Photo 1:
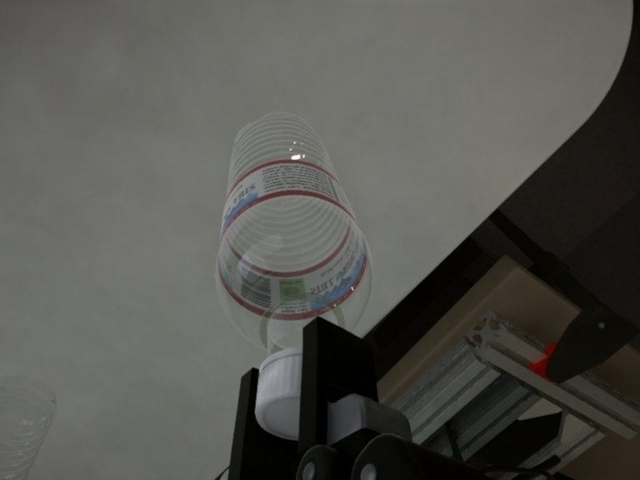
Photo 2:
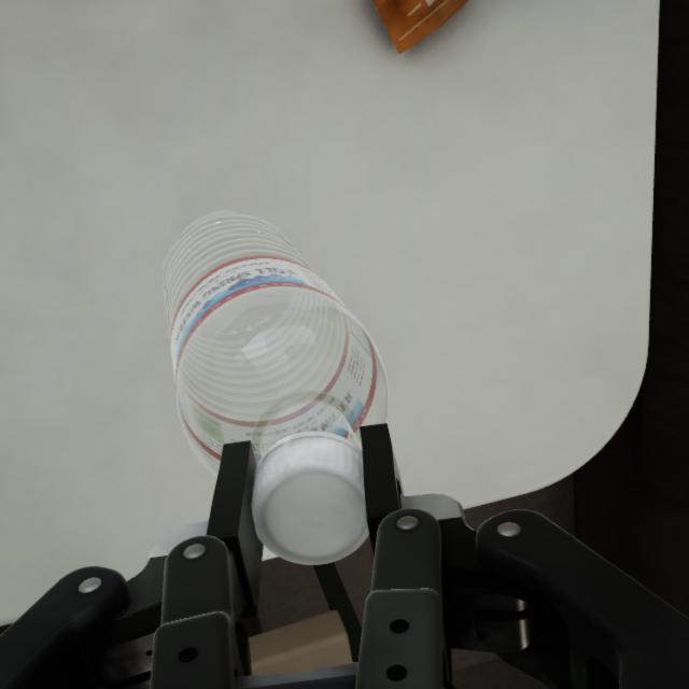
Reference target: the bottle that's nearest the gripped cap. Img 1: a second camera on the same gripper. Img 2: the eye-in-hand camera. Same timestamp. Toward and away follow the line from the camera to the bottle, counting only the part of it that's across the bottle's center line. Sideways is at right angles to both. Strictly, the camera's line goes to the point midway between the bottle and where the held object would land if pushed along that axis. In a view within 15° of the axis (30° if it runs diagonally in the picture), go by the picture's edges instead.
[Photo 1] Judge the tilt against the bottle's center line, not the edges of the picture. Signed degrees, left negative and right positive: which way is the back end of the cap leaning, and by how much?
-9°
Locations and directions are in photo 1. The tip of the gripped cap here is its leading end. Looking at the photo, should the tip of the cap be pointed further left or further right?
It should be pointed further left.
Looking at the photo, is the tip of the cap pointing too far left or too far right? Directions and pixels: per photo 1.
It's pointing too far right.
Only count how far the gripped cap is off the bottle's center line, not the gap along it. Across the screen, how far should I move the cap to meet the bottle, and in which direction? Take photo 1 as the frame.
1.4 mm to the right
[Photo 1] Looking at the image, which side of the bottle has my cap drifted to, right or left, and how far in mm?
Left, 1.4 mm
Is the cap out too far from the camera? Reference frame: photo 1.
Yes
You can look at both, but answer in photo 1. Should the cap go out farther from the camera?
No
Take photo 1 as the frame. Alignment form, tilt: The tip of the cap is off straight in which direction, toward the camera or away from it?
The tip is off straight by 10° toward the camera.
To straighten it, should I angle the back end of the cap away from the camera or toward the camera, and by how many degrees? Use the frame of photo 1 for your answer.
Toward the camera, 10 degrees
